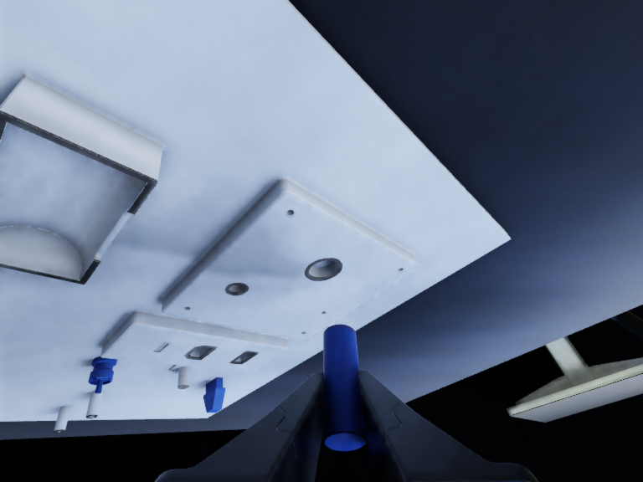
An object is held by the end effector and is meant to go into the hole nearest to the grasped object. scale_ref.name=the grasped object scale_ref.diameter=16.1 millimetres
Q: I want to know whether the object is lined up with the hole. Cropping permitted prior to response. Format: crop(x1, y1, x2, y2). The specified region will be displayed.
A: crop(220, 240, 460, 480)
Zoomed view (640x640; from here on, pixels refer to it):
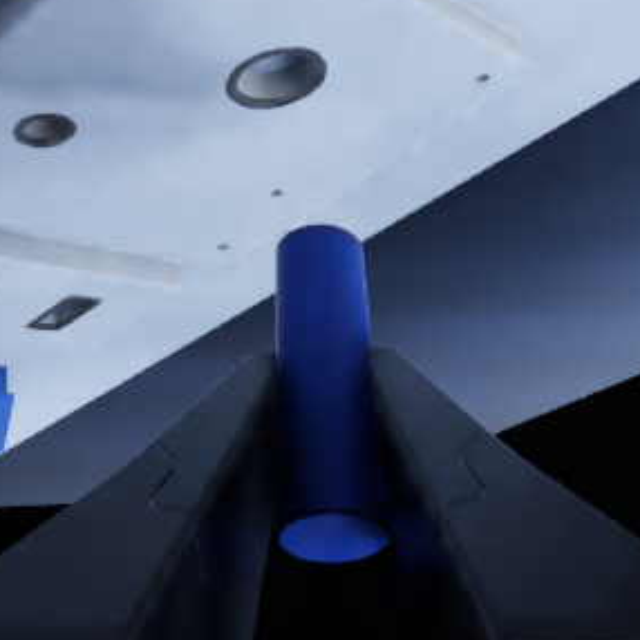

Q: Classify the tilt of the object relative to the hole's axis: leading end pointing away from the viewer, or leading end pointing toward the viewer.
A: away

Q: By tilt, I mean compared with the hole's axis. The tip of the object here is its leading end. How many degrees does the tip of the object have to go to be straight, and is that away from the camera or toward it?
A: 17°, toward the camera

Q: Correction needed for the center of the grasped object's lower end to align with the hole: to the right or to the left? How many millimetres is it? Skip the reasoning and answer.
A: 0 mm

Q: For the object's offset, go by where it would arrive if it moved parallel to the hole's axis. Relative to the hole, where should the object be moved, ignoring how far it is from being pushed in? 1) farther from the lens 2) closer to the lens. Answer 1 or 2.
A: 2

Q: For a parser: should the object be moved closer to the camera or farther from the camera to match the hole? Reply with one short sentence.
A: It should be moved closer to the camera.

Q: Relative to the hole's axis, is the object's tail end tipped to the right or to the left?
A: left

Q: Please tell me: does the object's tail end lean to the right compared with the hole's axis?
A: no

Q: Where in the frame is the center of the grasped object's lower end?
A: (319, 250)

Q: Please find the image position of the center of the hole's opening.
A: (276, 79)

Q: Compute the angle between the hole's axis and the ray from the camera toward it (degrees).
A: 57

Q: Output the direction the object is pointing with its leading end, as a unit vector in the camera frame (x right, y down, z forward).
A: [0.00, -0.58, 0.81]
